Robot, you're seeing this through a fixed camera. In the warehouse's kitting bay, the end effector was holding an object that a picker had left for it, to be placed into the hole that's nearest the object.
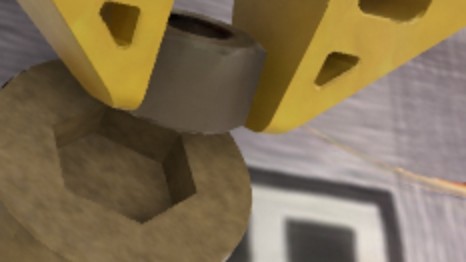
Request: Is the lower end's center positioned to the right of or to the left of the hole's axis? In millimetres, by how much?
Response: 2.6 mm right

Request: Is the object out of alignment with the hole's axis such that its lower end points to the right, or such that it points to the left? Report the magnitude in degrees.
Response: 14° right

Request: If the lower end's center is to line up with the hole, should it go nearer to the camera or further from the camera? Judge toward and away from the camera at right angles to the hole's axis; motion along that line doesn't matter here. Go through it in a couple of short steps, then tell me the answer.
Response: Lower end at [174, 110], hole at [125, 159]
Gap along the axis ≈ 5.1 mm
Pushed straight in, it lands at [161, 132]
Its miss has a component of 40.7 px further from the camera
Scale that way ≈ 4.9 px/mm
Offset = 40.7 / 4.9 = 8.3 mm
Final answer: nearer

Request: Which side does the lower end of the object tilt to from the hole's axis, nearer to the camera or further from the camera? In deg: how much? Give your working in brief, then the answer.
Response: If it were straight, the object would be seen about 47° from end-on
It's seen about 73° from end-on
Its upper end leans 73 - 47 = 26° further from the camera, so its lower end points nearer to the camera
Final answer: 26° nearer
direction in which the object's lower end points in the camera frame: [-0.29, 0.91, 0.31]
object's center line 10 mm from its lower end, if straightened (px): [200, 64]
